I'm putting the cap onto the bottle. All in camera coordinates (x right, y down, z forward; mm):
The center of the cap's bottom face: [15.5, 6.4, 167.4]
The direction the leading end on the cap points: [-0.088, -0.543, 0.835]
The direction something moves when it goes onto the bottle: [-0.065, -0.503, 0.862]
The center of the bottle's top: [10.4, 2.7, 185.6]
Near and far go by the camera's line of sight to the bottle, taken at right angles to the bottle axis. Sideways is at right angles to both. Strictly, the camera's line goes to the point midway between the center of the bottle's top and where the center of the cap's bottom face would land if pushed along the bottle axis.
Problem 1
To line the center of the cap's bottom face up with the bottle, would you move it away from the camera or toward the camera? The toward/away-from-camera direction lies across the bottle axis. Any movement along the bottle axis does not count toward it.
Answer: Away

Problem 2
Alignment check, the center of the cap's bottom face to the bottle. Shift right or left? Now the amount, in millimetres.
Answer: Left, 5.4 mm

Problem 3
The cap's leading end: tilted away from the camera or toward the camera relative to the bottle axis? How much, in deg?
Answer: Toward, 3°

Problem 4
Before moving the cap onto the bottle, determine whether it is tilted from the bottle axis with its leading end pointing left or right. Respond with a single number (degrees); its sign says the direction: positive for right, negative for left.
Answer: -1
